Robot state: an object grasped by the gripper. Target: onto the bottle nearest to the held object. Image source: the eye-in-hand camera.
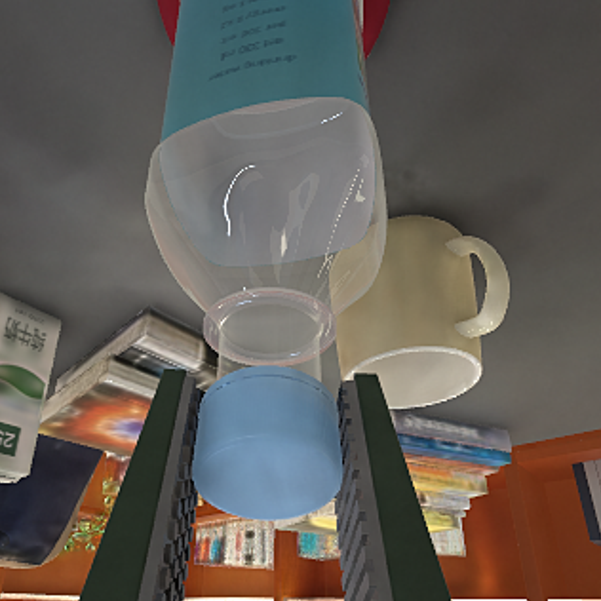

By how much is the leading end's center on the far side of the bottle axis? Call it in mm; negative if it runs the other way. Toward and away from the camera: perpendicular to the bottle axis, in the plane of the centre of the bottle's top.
-2.1

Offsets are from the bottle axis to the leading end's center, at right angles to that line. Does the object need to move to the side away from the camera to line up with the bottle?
Yes

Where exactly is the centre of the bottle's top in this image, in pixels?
(269, 335)

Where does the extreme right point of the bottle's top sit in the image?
(336, 335)

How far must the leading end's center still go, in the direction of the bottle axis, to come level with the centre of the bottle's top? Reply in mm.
23.2 mm

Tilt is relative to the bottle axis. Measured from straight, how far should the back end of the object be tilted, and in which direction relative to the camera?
19°, away from the camera

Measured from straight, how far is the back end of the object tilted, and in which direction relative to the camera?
19°, toward the camera

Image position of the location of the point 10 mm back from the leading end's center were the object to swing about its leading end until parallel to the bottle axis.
(267, 457)

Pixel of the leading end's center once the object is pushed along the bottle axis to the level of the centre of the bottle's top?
(269, 330)

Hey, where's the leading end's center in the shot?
(268, 416)
